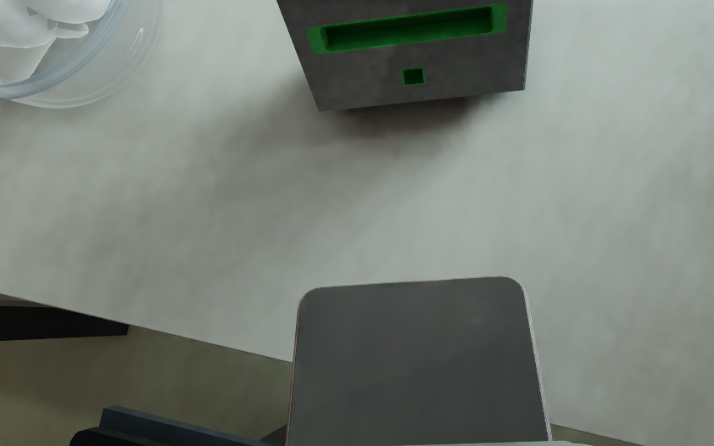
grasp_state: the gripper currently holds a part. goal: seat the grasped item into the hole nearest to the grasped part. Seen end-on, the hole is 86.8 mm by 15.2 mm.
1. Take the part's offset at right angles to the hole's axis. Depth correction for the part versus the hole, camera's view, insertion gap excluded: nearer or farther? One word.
farther
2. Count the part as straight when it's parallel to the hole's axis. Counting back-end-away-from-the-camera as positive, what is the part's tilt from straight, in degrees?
-6 degrees
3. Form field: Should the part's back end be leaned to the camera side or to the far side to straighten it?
The back end should be leaned 6° to the far side.
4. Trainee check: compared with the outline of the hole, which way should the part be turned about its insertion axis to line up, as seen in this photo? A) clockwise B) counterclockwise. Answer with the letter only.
B
